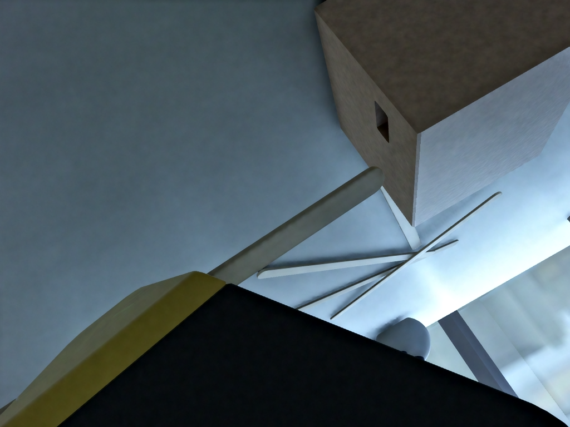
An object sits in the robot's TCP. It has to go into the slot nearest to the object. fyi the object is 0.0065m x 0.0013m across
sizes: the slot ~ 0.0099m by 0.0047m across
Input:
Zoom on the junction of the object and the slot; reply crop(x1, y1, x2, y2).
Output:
crop(260, 60, 500, 300)
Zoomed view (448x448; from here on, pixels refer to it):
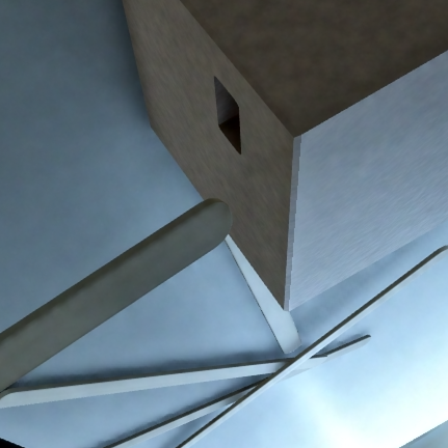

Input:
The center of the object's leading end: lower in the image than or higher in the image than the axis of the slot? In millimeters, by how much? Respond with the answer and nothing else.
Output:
9.0 mm lower

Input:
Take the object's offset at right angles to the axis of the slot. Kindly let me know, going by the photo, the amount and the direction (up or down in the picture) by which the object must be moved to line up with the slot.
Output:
Up, 9.0 mm

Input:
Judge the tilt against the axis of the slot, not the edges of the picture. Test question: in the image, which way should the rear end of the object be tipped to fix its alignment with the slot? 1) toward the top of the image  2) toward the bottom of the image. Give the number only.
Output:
1

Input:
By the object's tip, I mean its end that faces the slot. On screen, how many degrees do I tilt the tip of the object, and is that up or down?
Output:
2.8°, down

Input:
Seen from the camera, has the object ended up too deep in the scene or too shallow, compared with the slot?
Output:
Too deep

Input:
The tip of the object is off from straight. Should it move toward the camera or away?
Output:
toward

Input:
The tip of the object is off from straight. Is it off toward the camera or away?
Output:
away

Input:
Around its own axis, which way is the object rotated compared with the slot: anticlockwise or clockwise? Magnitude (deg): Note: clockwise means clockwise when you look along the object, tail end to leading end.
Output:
21.2° anticlockwise

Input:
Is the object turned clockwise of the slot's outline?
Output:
No.

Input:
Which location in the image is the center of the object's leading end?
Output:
(229, 211)

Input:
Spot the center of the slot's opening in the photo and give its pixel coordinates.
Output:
(228, 116)

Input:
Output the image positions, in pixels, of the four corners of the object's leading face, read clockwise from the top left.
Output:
(221, 190), (229, 195), (236, 231), (229, 226)

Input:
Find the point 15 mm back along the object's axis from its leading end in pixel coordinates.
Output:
(122, 281)

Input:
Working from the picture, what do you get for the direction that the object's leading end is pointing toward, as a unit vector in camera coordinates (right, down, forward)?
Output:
[0.82, -0.54, 0.18]

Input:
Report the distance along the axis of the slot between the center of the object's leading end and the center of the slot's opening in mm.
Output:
3.2 mm

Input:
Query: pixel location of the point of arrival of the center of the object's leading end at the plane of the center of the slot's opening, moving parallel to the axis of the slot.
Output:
(253, 197)

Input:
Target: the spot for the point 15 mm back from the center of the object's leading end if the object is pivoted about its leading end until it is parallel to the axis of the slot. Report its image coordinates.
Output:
(115, 277)
